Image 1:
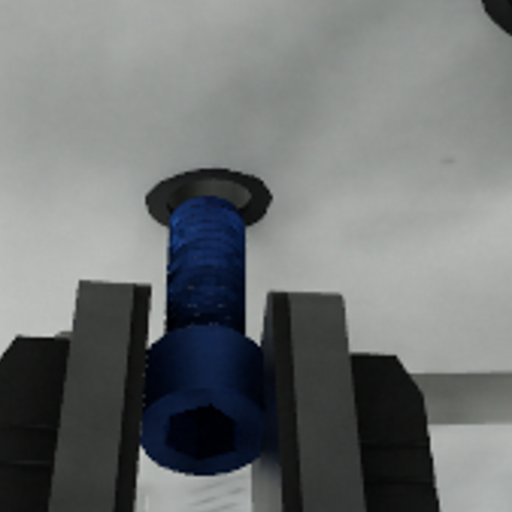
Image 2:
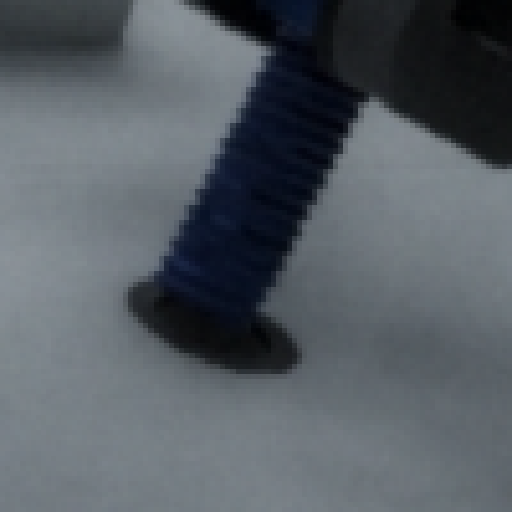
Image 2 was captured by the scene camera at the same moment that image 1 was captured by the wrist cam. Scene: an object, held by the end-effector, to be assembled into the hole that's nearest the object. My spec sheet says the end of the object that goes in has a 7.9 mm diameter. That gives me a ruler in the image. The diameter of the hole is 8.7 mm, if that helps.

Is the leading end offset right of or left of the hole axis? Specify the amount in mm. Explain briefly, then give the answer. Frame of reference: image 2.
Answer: Leading end at [201, 306], hole at [213, 324]
Gap along the axis ≈ 1.5 mm
Pushed straight in, it lands at [193, 324]
Its miss has a component of 18.0 px left
Scale that way ≈ 14.57 px/mm
Offset = 18.0 / 14.57 = 1.2 mm
So: 1.2 mm left
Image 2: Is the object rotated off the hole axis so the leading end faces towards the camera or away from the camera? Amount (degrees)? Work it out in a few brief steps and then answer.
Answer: If it were straight, the object would be seen about 69° from end-on
It's seen about 83° from end-on
Its tail end leans 83 - 69 = 14° away from the camera, so its leading end points towards the camera
So: 14° towards
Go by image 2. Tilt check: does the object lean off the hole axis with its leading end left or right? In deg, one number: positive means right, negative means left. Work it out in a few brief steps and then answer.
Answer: Leading end at [201, 306]
10 mm back along its center line: [267, 175]
If it were straight, that would be at [251, 176]
The difference has a component of 13.9 px right
At about 14.79 px/mm, that's 13.9 / 14.79 = 0.9 mm
Its tail end leans asin(0.9 / 10) = 5° that way, so its leading end points left
So: -5
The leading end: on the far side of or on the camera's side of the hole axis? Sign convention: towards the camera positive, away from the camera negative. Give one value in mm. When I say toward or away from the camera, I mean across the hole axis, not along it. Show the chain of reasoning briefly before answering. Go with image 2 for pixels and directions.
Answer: Image 2: leading end at [201, 306], hole at [213, 324]
Image 1: leading end at [207, 224], hole at [209, 202]
Let g be the gap along the axis, d the offset away from image 2's camera, and s the offset to the right in image 2
s ≈ -1.2 mm
In image 2 it looks 0.9 mm out along the axis: 0.93 g + 0.37 d = 0.9
In image 1 it looks 2.2 mm out along the axis: 0.84 g - 0.46 d - 0.28 s = 2.2
Solving: g = 1.5 mm, d = -1.3 mm
So: +1.3
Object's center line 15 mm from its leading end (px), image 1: [205, 330]
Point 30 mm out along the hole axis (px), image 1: [225, 476]
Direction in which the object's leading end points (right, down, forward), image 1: [-0.02, -0.59, 0.80]
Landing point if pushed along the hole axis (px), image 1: [206, 212]
